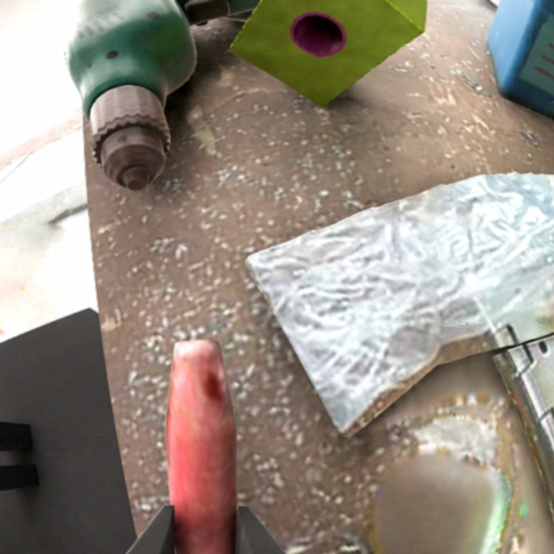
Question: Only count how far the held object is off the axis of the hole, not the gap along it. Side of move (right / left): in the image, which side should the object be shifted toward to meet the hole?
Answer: Left
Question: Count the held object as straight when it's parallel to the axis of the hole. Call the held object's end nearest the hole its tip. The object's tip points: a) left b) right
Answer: a
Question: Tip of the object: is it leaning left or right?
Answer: Left.
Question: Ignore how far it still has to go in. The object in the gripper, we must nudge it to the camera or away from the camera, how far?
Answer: To the camera, 4.4 mm.
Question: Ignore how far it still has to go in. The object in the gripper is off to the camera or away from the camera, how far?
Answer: Away from the camera, 4.4 mm.
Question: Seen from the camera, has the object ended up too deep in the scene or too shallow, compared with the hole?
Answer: Too deep
